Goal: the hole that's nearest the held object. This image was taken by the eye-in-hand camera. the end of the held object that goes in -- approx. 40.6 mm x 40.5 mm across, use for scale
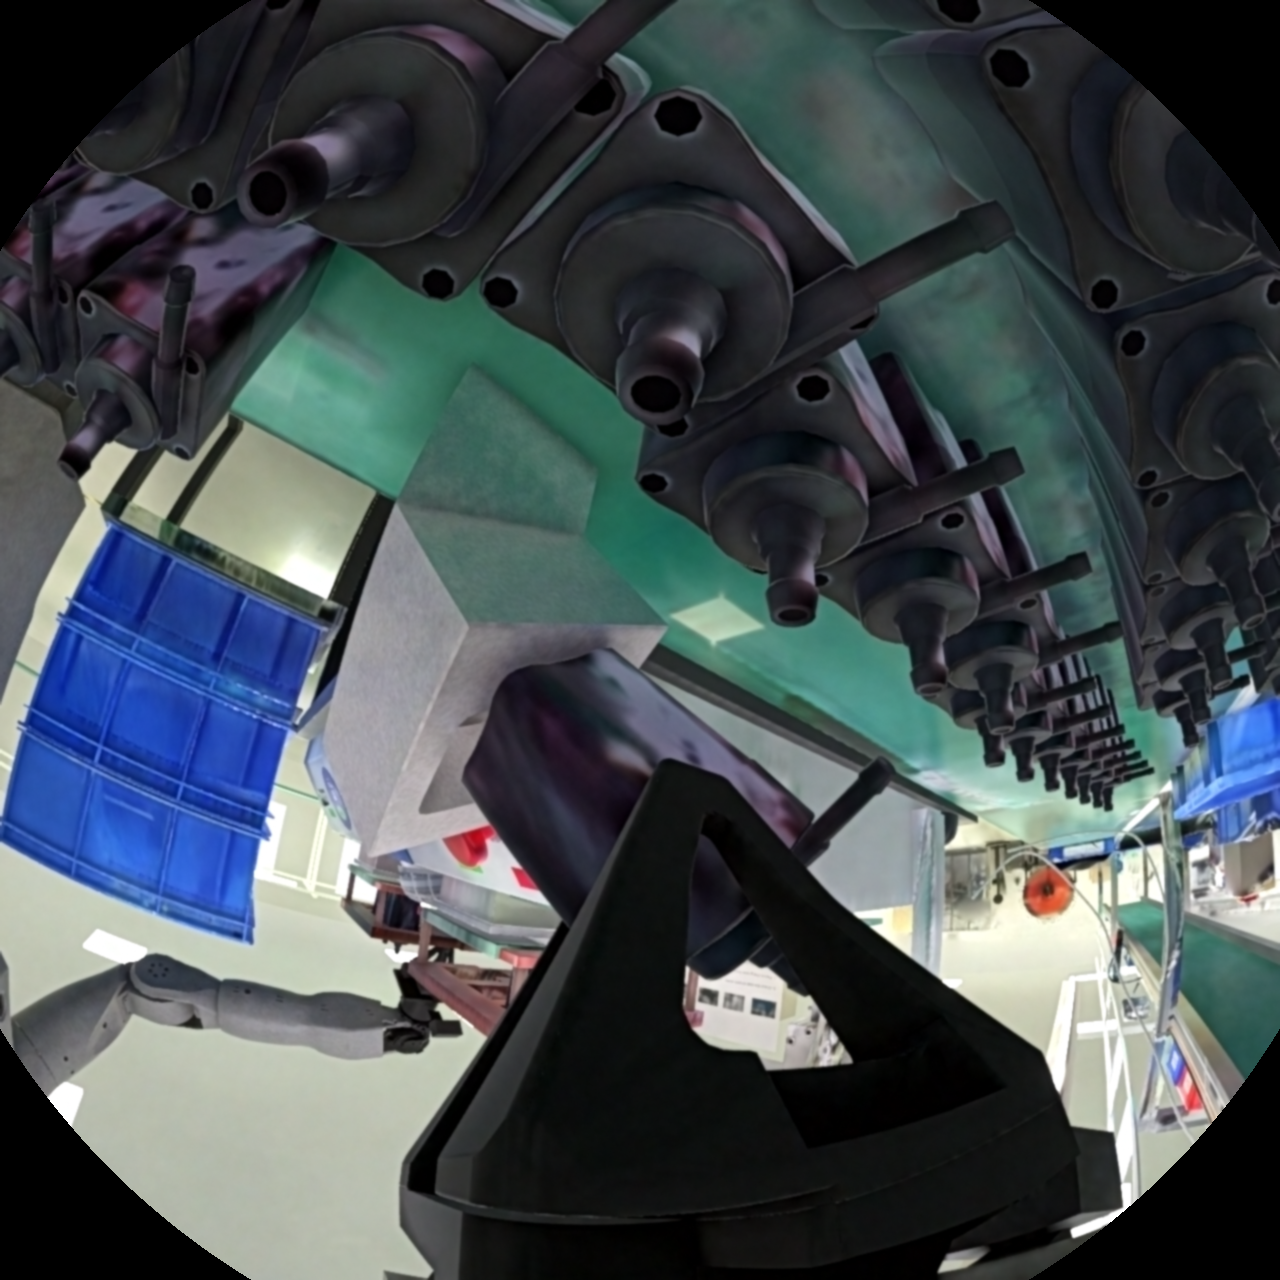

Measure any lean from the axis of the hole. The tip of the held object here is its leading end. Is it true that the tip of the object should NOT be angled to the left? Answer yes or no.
yes
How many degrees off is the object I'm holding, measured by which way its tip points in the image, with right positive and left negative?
-7°
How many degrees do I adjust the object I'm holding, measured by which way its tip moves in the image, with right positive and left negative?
7°
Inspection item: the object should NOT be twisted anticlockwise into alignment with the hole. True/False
True
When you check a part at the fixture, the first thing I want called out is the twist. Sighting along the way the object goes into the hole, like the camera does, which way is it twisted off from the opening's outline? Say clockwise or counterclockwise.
counterclockwise
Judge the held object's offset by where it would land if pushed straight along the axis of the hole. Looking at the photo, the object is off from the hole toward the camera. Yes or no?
Yes
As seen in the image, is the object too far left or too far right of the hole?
Too far right
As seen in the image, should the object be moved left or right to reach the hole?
Left
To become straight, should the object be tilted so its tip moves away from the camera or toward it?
It should be tilted so its tip moves away from the camera.
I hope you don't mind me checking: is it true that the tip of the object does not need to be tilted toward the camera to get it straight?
Yes
